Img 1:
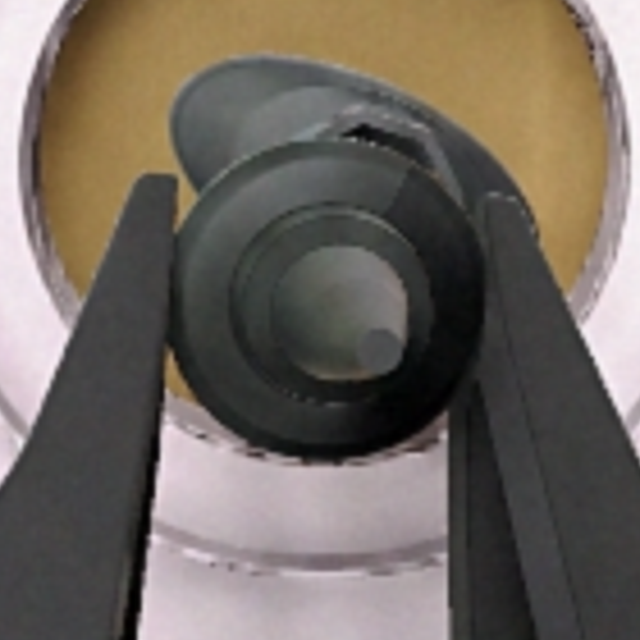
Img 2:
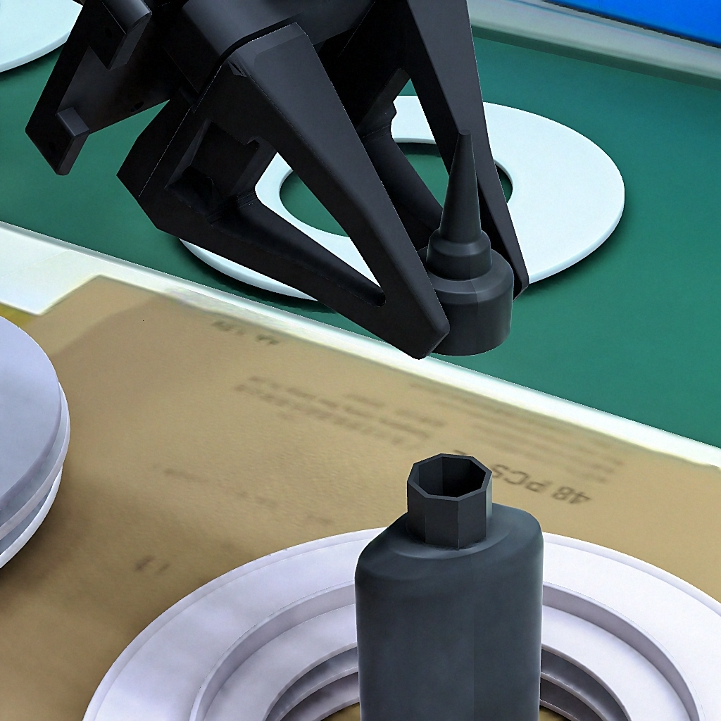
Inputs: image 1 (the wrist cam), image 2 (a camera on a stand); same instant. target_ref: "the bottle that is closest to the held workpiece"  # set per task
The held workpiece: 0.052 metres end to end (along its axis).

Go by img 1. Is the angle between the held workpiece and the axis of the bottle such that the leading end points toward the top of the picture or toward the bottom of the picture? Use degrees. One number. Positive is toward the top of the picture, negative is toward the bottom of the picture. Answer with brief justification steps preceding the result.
Leading end at (315, 288)
50 mm back along its center line: (375, 348)
If it were straight, that would be at (349, 416)
The difference has a component of 66.6 px toward the top of the picture
At about 16.9 px/mm, that's 66.6 / 16.9 = 3.9 mm
Its rear end leans asin(3.9 / 50) = 4° that way, so its leading end points toward the bottom of the picture
Answer: -4
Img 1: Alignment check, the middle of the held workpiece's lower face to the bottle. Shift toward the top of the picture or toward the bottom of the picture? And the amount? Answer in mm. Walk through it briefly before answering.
Leading end at (315, 288), bottle at (369, 204)
Gap along the axis ≈ 37.5 mm
Pushed straight on, it lands at (301, 238)
Its miss has a component of 33.7 px toward the bottom of the picture
Scale that way ≈ 8.97 px/mm
Offset = 33.7 / 8.97 = 3.8 mm
Answer: 3.8 mm up
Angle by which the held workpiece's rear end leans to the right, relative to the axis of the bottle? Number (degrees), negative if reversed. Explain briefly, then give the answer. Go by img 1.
Leading end at (315, 288)
50 mm back along its center line: (375, 348)
If it were straight, that would be at (349, 416)
The difference has a component of 26.1 px to the right
At about 17.48 px/mm, that's 26.1 / 17.48 = 1.5 mm
Its rear end leans asin(1.5 / 50) = 2° that way, so its leading end points to the left
Answer: 2
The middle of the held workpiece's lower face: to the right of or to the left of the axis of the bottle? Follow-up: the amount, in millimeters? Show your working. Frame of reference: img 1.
Leading end at (315, 288), bottle at (369, 204)
Gap along the axis ≈ 37.5 mm
Pushed straight on, it lands at (301, 238)
Its miss has a component of 67.6 px to the left
Scale that way ≈ 9.06 px/mm
Offset = 67.6 / 9.06 = 7.5 mm
Answer: 7.5 mm left
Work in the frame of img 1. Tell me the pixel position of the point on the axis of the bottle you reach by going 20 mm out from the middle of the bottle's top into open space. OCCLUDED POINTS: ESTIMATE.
(384, 223)
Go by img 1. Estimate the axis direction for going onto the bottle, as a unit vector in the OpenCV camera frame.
[-0.05, 0.09, 0.99]
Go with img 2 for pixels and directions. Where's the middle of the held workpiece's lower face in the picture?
(455, 325)
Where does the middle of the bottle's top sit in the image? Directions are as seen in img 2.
(449, 476)
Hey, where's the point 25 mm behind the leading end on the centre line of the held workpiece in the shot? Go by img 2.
(459, 235)
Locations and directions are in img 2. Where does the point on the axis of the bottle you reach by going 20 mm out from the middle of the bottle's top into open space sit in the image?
(449, 406)
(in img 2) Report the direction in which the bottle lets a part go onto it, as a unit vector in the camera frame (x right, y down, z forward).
[0.03, 0.86, 0.51]
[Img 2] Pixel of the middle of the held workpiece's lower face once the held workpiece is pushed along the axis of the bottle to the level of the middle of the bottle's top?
(456, 458)
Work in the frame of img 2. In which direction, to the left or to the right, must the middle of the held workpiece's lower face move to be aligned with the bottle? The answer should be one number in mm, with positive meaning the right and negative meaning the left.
-1.7
